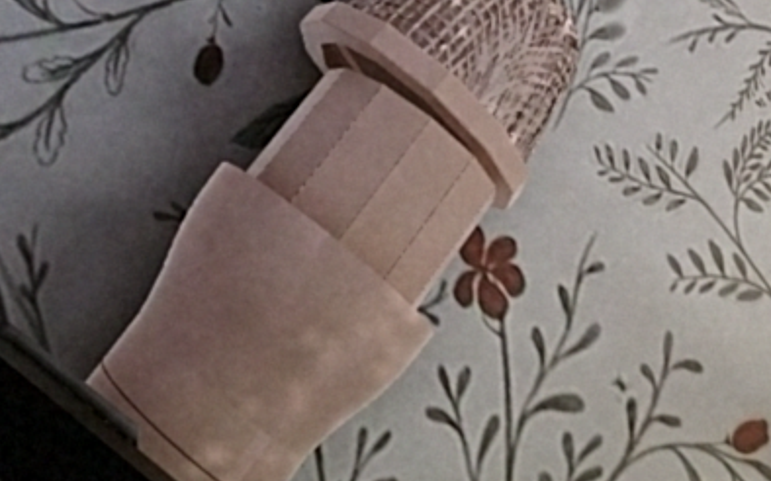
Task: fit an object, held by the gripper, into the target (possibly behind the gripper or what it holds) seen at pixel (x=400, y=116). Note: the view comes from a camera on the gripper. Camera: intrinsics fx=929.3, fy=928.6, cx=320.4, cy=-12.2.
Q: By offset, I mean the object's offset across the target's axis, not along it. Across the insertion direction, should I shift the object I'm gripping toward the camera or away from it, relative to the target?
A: I should shift it away from the camera.
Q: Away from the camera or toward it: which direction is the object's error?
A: Toward the camera.
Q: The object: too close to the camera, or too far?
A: Too close
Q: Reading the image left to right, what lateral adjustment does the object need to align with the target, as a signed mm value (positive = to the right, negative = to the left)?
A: -3.4 mm
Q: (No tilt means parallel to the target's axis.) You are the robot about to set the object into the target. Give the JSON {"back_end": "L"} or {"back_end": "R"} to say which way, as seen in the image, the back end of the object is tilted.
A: {"back_end": "R"}
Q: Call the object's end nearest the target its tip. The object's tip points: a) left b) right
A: a
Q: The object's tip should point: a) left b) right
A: b
